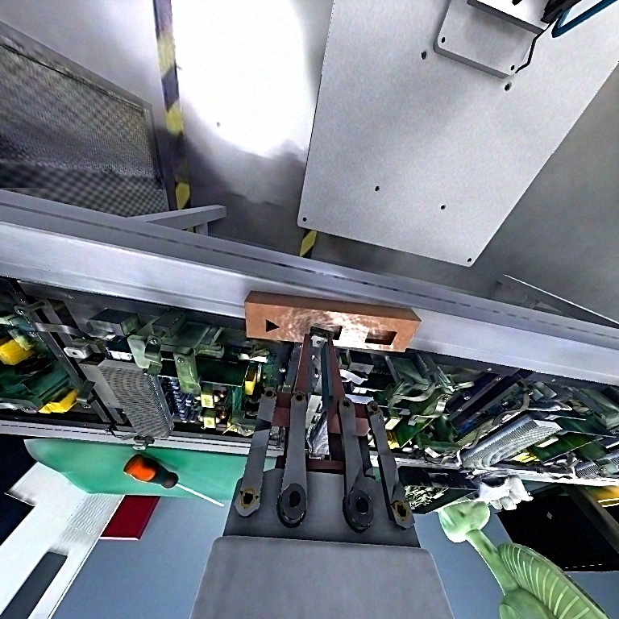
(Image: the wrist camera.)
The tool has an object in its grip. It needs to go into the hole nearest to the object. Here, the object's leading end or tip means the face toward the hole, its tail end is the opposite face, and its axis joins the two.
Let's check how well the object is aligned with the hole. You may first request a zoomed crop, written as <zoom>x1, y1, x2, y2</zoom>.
<zoom>260, 280, 360, 380</zoom>
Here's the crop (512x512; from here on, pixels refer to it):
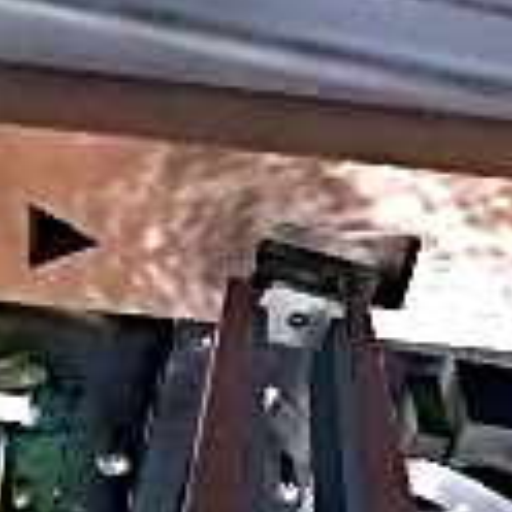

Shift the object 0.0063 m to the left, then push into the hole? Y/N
No. That move goes the wrong way. Tilt the object's tail end 4° further from the camera, pivoting on its leading end. Roll it 9° anticlockwise, as seen from its tail end. Shift the object 0.0063 m to the right. Then slide it straight in.

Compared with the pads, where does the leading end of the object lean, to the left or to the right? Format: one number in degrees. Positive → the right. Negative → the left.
0

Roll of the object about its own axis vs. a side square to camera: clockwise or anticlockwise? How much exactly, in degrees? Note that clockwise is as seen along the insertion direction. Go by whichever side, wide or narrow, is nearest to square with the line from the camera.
22° clockwise

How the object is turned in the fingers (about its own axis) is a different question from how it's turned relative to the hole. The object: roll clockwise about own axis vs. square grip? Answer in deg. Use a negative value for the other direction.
6
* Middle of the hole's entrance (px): (340, 268)
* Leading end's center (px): (309, 278)
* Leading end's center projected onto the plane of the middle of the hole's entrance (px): (308, 267)
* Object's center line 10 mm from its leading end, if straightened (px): (311, 313)
